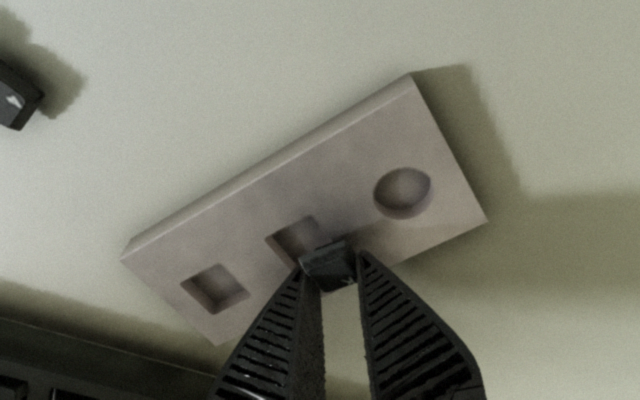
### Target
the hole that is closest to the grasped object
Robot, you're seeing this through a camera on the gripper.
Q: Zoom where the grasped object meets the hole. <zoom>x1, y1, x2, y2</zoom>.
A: <zoom>230, 180, 440, 390</zoom>
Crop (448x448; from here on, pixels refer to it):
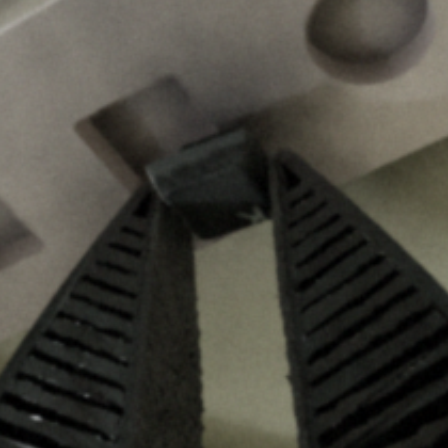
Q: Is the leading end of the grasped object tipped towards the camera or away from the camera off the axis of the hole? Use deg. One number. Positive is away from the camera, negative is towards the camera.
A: -8
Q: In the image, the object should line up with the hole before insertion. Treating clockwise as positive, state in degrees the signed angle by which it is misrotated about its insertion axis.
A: +4°
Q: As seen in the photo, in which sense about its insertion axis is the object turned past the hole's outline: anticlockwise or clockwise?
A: clockwise
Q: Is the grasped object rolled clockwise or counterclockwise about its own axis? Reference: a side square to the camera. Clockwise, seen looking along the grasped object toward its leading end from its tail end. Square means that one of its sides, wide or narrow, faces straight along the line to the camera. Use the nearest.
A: Counterclockwise
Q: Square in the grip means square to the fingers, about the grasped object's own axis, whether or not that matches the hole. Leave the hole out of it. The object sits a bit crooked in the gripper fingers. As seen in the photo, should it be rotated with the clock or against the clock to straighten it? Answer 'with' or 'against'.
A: with
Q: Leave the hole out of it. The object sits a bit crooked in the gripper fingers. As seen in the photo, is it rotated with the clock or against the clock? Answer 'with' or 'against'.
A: against
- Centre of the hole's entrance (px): (154, 140)
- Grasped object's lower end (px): (221, 156)
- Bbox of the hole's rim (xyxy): [69, 71, 237, 203]
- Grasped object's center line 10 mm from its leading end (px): (221, 204)
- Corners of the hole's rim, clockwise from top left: (69, 125), (171, 71), (237, 155), (138, 203)
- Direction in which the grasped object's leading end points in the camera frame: [0.01, -0.64, 0.77]
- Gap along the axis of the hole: 3.1 mm
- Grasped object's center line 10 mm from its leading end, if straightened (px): (221, 198)
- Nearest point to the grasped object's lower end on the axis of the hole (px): (153, 152)
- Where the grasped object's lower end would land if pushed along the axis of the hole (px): (220, 144)
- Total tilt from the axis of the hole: 8°
